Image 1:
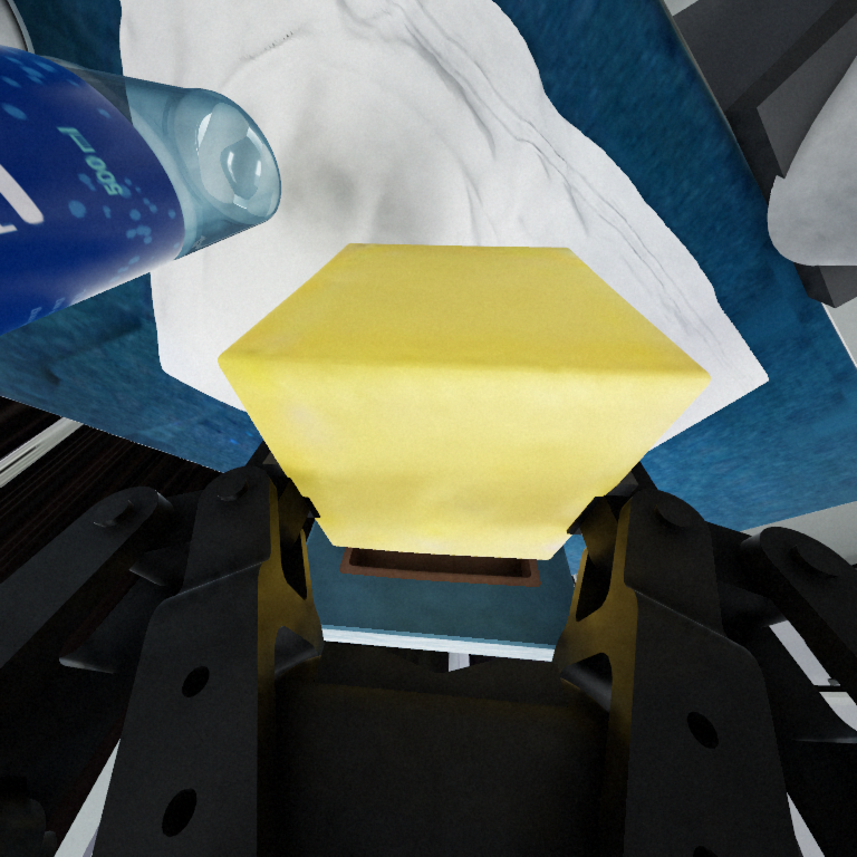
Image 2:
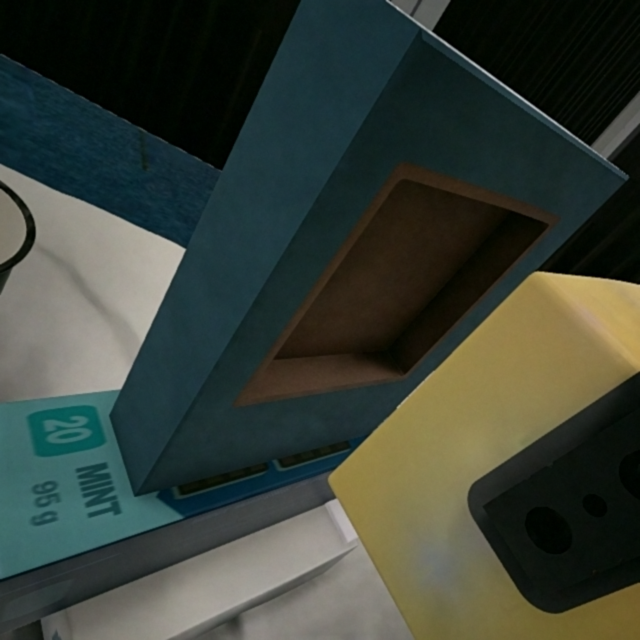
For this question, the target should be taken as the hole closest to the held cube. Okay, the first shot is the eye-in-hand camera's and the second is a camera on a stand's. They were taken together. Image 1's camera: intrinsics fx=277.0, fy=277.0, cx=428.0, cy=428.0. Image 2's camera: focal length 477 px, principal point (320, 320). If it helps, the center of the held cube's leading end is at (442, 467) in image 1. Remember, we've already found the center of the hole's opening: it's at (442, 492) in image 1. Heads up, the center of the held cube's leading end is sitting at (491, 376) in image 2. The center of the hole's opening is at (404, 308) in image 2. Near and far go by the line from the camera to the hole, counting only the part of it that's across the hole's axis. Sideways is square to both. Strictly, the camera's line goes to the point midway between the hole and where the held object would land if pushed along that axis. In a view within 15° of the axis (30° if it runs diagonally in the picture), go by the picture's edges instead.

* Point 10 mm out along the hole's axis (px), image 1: (442, 481)
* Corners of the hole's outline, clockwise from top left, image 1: (382, 435), (508, 441), (532, 580), (348, 565)
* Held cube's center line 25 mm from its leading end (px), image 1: (445, 423)
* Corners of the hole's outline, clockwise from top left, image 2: (403, 173), (551, 223), (404, 375), (243, 399)
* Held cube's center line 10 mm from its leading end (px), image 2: (517, 408)
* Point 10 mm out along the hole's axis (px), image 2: (423, 333)
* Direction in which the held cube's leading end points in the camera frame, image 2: [-0.47, -0.73, 0.49]
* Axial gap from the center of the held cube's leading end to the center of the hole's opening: 31 mm
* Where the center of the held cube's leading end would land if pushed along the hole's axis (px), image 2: (420, 289)
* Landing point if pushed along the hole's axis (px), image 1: (440, 506)

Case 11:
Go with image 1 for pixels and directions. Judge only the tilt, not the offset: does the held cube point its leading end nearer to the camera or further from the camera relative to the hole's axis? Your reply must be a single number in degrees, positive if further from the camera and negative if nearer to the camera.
0

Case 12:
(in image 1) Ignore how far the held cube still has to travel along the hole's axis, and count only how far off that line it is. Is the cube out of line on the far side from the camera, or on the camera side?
On the camera side, 8 mm.

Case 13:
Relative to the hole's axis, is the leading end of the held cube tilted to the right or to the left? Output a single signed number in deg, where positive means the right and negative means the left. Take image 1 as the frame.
0

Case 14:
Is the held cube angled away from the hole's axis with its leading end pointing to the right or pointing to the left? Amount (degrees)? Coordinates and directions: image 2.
0°
